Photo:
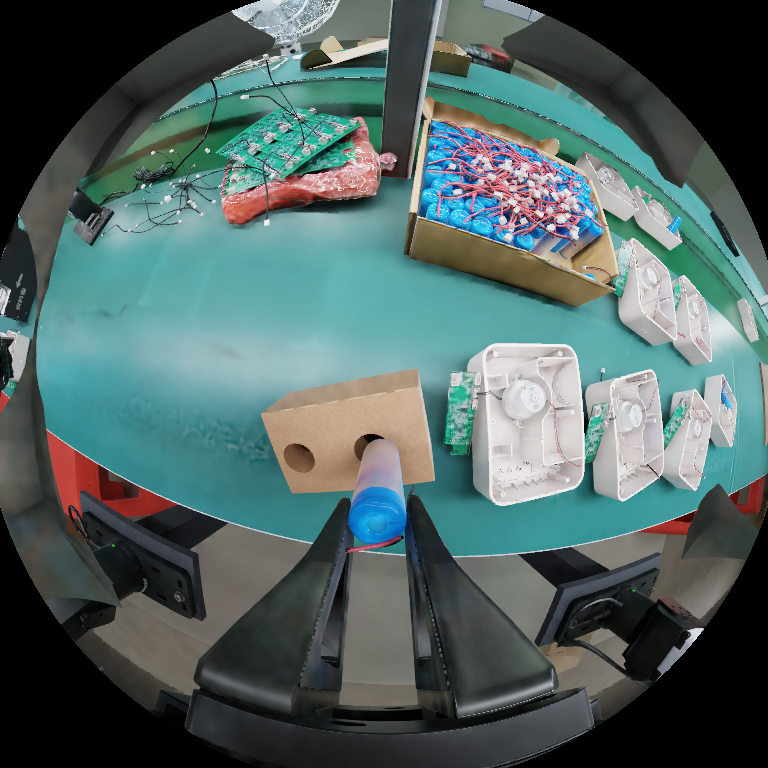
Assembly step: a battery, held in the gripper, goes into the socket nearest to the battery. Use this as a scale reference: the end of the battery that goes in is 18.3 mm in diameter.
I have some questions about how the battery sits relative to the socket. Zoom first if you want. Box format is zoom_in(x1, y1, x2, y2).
zoom_in(310, 420, 470, 580)
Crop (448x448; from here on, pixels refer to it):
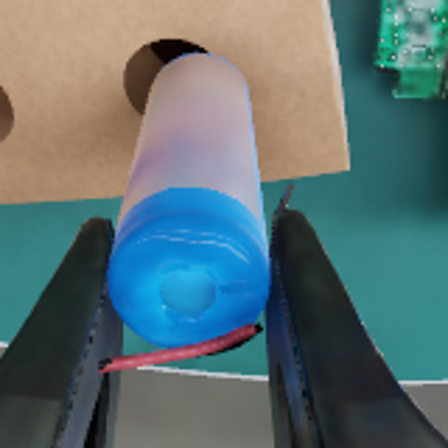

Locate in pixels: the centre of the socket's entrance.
[174, 85]

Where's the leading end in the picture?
[199, 97]

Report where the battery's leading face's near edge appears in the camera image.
[211, 52]

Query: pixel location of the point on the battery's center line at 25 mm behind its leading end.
[196, 150]

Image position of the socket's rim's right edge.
[225, 98]

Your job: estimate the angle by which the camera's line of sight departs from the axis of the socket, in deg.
30.7

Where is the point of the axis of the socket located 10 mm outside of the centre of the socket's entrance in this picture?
[166, 112]

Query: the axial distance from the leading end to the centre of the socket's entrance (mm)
3

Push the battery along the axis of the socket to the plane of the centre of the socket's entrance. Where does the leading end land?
[201, 88]

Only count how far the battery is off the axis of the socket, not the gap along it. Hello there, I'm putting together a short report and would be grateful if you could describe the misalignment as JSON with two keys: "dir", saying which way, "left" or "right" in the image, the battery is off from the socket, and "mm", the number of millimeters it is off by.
{"dir": "right", "mm": 5}

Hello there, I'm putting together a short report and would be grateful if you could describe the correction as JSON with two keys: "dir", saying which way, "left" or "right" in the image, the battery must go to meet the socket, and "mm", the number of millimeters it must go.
{"dir": "left", "mm": 5}

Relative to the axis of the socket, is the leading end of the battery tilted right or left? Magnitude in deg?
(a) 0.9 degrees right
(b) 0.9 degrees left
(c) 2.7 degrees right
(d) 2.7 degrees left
d

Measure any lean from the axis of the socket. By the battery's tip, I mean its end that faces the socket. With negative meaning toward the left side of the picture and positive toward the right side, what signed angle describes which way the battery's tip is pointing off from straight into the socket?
-2.7°

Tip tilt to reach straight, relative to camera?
11.9° toward the camera.

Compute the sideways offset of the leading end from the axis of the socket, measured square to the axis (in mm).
5
